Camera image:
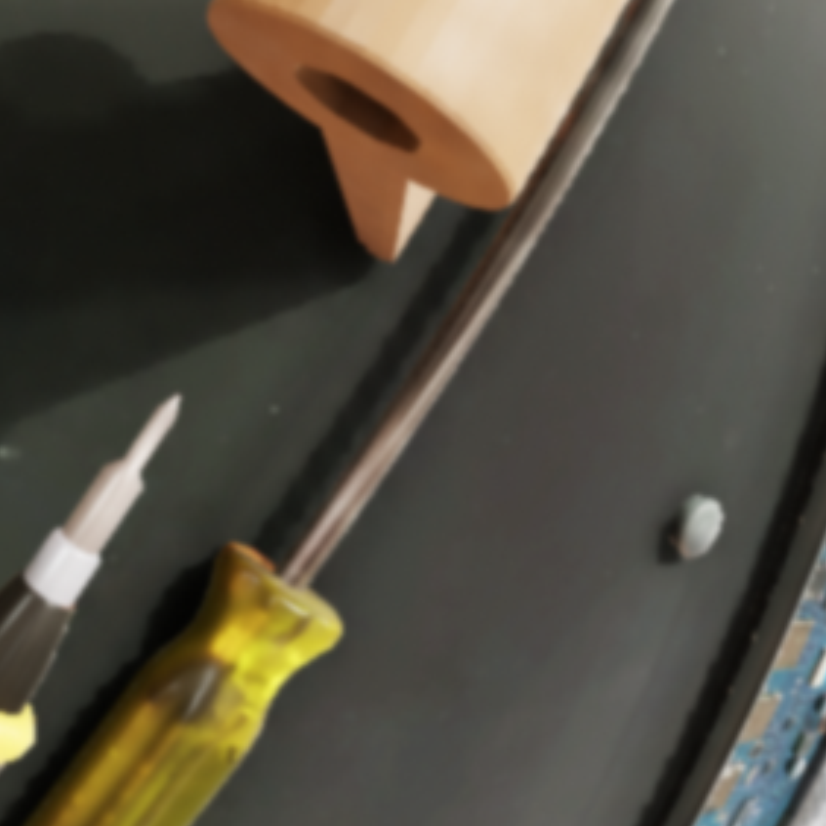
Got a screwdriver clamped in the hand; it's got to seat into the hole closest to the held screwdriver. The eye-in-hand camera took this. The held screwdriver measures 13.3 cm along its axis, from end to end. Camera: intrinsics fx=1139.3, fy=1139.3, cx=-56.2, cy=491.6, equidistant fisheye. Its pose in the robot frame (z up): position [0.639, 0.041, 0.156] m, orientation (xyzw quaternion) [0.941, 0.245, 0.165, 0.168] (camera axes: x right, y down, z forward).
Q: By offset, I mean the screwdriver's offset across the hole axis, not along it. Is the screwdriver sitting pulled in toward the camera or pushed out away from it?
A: Pulled in toward the camera, 1.8 mm.
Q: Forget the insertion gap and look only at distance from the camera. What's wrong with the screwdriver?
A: Too close to the camera.
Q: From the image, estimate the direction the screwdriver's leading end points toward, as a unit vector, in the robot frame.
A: [-0.01, 1.00, 0.03]
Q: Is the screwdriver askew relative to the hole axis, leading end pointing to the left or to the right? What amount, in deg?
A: Right, 1°
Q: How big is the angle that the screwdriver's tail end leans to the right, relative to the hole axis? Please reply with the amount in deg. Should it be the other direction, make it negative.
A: -1
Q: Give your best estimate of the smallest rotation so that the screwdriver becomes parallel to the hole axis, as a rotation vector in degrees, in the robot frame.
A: [-2, 0, 0]
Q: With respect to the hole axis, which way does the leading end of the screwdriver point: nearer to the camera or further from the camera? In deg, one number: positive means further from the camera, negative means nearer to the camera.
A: -2
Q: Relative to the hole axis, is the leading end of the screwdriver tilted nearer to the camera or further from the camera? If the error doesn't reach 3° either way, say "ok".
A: ok
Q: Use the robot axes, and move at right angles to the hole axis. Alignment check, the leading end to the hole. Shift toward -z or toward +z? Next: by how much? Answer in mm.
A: -z, 1.6 mm
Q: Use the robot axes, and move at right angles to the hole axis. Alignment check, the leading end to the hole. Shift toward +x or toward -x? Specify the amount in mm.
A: +x, 0.9 mm
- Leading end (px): (178, 395)
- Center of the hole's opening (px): (357, 109)
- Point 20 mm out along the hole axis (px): (245, 289)
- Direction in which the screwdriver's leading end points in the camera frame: [0.52, -0.81, -0.26]
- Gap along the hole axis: 31.4 mm
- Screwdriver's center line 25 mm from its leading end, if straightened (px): (30, 618)
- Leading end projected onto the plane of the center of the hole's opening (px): (360, 105)
